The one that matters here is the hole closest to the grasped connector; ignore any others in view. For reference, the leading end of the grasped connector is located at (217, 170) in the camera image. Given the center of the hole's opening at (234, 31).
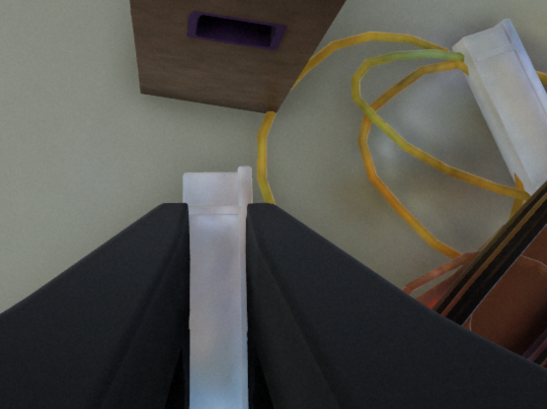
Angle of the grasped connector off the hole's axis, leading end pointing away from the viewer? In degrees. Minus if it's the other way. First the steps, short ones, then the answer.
If it were straight, the grasped connector would be seen about 79° from end-on
It's seen about 79° from end-on
Its back end leans 79 - 79 = 0°
Final answer: 0

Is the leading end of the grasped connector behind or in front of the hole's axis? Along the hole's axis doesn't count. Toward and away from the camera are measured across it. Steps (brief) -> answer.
Leading end at (217, 170), hole at (234, 31)
Gap along the axis ≈ 15.0 mm
Pushed straight in, it lands at (235, 46)
Its miss has a component of 15.0 px away from the viewer
Scale that way ≈ 3.51 px/mm
Offset = 15.0 / 3.51 = 4.3 mm
Final answer: Behind

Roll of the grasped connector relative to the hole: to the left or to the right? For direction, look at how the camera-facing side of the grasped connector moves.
Left

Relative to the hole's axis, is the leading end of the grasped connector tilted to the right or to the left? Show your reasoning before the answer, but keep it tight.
Leading end at (217, 170)
20 mm back along its center line: (218, 357)
If it were straight, that would be at (190, 355)
The difference has a component of 29.0 px to the right
At about 9.59 px/mm, that's 29.0 / 9.59 = 3.0 mm
Its back end leans asin(3.0 / 20) = 9° that way, so its leading end points to the left
Final answer: Left

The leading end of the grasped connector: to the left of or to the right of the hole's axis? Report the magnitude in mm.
Right, 0.3 mm

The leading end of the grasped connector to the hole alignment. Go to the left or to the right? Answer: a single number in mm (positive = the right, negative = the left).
-0.3

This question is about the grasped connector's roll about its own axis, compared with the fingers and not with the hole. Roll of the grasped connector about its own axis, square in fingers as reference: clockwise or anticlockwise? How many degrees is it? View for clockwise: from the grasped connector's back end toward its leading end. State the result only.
Anticlockwise, 1°

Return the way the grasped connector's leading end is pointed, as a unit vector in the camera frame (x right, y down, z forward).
[0.00, -0.97, 0.24]

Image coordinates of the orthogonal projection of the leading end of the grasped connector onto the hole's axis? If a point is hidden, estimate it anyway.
(215, 161)

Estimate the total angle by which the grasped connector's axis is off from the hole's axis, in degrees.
9°

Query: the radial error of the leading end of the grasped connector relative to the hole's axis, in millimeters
4.3 mm
